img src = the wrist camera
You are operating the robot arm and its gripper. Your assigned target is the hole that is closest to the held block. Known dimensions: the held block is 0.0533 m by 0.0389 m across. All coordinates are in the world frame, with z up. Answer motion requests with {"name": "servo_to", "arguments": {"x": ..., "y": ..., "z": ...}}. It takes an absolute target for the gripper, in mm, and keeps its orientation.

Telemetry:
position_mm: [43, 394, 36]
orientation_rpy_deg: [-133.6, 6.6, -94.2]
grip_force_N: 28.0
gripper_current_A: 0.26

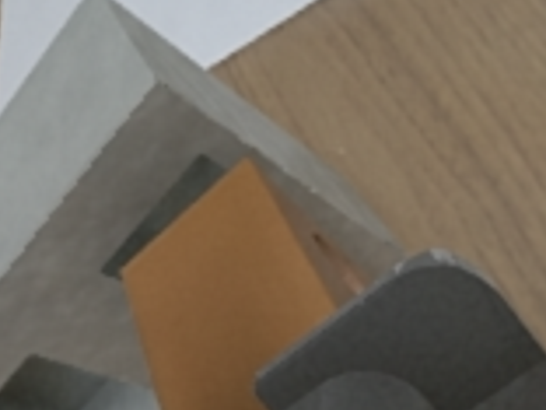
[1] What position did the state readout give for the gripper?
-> [43, 394, 36]
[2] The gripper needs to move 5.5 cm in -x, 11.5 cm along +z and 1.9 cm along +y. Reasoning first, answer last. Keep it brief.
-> Now at [43, 394, 36]
Move by [-55, 19, 115]
x: 43 - 55 = -12
y: 394 + 19 = 413
z: 36 + 115 = 151
=> {"name": "servo_to", "arguments": {"x": -12, "y": 413, "z": 151}}
